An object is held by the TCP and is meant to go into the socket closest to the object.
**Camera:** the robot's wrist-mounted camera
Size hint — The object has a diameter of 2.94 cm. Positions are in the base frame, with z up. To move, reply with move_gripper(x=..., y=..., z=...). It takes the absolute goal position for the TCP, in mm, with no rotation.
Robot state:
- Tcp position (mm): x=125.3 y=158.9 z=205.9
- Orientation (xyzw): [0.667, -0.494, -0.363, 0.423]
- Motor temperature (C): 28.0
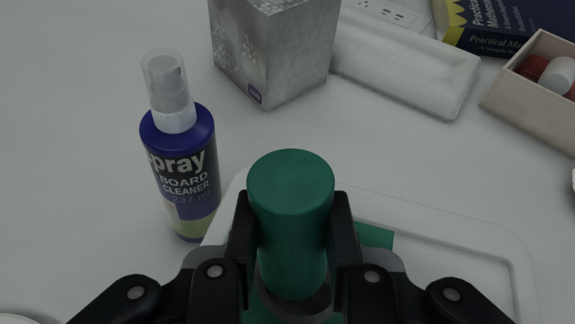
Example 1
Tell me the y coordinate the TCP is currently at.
158.9 mm
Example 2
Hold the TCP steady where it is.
move_gripper(x=125.3, y=158.9, z=205.9)
